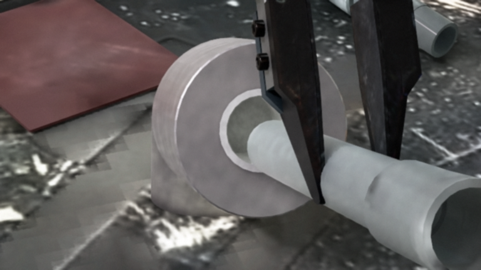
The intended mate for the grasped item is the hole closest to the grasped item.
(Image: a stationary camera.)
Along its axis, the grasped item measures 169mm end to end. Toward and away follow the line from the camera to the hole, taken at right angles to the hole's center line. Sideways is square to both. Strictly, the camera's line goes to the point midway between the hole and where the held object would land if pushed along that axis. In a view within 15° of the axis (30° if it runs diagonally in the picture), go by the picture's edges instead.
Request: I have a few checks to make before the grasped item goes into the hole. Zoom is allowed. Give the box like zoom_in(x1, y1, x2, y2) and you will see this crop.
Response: zoom_in(170, 20, 350, 200)
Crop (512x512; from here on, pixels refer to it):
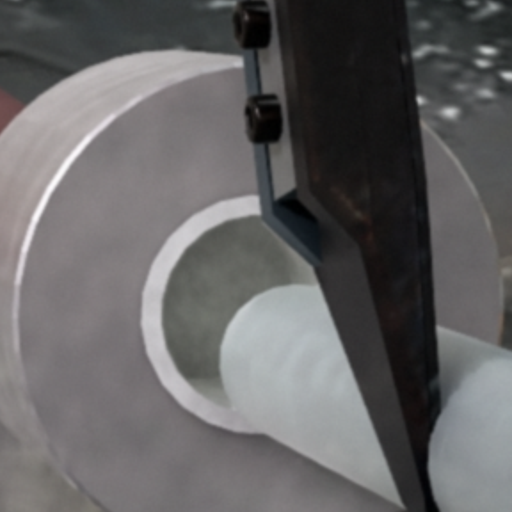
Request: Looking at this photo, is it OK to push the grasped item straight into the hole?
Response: No. Shift the grasped item 3.7 mm up in the image and 6.3 mm towards the camera. Then slide it straight in.
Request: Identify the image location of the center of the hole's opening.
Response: (263, 314)
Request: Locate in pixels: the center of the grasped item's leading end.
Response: (299, 362)
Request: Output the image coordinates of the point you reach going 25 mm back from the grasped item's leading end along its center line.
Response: (354, 385)
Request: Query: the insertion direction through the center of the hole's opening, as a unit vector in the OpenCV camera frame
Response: [-0.23, -0.11, 0.97]
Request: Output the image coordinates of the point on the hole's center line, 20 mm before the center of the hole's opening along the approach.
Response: (303, 331)
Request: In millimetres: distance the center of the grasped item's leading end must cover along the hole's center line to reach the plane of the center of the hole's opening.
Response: 2.2 mm
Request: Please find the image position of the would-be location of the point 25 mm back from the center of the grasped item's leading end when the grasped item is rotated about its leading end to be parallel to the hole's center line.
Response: (351, 386)
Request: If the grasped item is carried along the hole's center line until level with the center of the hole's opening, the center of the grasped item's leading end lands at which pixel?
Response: (294, 359)
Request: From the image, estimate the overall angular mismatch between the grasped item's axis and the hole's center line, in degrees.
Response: 1.0
